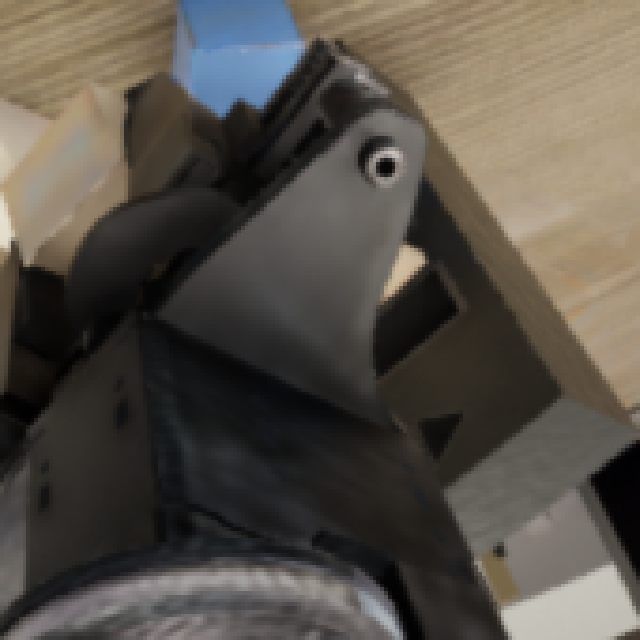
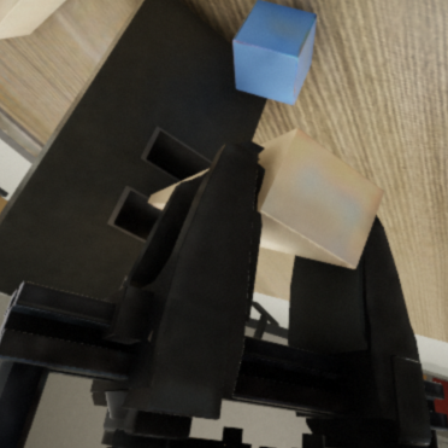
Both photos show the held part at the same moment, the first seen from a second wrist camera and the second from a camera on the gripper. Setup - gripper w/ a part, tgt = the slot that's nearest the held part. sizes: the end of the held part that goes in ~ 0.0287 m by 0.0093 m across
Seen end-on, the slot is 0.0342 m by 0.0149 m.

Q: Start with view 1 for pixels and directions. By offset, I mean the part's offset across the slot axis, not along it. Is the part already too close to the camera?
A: No
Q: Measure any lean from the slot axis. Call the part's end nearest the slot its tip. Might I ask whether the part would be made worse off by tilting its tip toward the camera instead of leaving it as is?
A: No
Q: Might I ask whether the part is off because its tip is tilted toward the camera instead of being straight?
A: No
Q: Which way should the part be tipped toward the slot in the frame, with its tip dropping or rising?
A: dropping
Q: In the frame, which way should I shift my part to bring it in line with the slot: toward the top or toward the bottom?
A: bottom
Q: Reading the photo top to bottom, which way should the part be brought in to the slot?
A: Toward the bottom
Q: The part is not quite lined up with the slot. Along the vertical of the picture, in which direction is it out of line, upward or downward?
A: Upward
